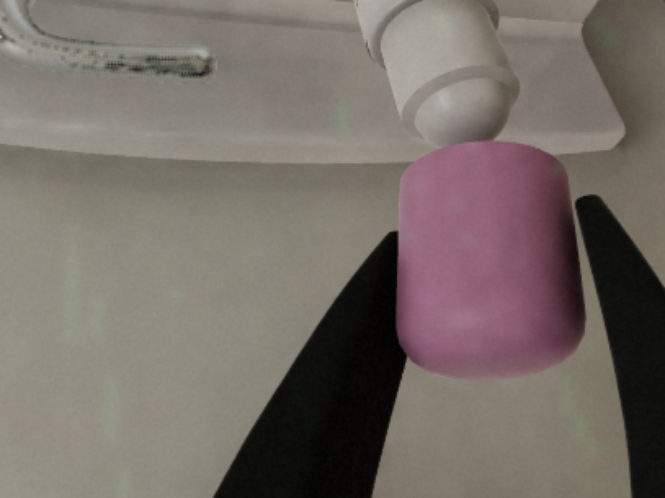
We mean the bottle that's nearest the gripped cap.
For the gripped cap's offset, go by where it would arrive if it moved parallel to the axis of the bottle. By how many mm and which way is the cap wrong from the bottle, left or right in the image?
1.7 mm left

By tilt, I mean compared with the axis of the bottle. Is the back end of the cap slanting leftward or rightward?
It slants leftward.

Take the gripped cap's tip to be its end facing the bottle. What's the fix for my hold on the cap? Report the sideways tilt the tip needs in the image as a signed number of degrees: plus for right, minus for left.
-15°

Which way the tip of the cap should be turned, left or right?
It should be turned to the left.

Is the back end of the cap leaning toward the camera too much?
Yes

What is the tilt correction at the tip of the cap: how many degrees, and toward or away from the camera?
7° toward the camera

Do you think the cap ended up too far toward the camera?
Yes

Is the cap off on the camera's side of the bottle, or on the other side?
the camera's side
